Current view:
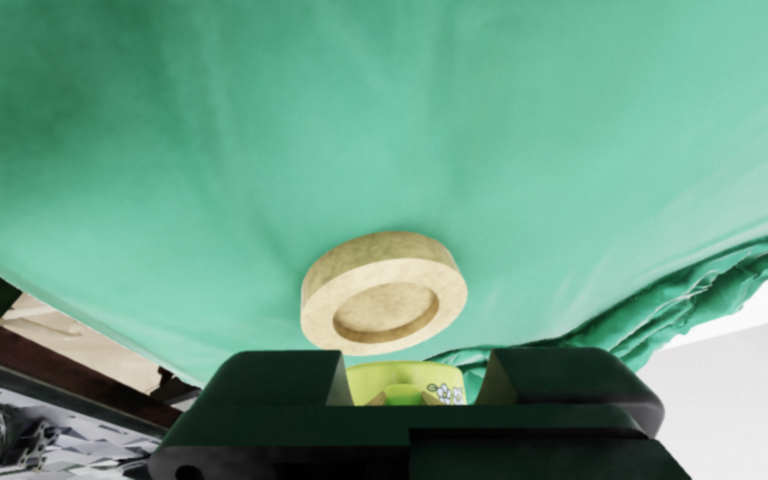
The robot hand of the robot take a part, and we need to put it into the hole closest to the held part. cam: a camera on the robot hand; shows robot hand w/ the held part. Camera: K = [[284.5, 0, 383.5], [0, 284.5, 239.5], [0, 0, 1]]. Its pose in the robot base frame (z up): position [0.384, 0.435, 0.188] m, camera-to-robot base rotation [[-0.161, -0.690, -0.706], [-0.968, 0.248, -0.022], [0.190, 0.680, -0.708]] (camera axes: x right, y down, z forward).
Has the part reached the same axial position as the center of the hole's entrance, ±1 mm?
no
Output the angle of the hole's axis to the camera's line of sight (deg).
60
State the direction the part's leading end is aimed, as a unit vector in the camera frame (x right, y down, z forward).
[0.00, -0.83, 0.56]
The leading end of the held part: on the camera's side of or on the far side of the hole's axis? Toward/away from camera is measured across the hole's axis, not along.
camera's side
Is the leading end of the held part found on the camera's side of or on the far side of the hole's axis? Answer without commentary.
camera's side
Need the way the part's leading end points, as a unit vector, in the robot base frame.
[0.18, -0.22, -0.96]
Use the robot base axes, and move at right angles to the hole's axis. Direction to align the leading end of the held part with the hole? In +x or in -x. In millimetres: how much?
4 mm -x
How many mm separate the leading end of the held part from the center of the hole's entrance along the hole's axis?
47 mm
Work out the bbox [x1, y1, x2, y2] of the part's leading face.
[341, 359, 460, 380]
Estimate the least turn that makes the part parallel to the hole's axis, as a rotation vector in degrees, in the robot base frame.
[13, 10, 0]
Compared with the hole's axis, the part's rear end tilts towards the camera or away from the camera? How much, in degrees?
11 degrees away
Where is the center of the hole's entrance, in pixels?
[387, 316]
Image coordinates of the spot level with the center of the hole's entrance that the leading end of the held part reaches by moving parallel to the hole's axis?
[387, 313]
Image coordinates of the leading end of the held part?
[400, 371]
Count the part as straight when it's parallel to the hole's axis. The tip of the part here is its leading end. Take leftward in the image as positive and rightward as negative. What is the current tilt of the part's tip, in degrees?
-12°
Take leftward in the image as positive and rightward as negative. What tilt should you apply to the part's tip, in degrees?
12°
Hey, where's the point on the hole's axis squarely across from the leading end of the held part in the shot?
[400, 374]
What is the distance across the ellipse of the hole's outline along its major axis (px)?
109
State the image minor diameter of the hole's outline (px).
57
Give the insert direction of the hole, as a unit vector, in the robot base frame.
[0.00, 0.00, -1.00]
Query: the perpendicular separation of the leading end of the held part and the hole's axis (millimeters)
4
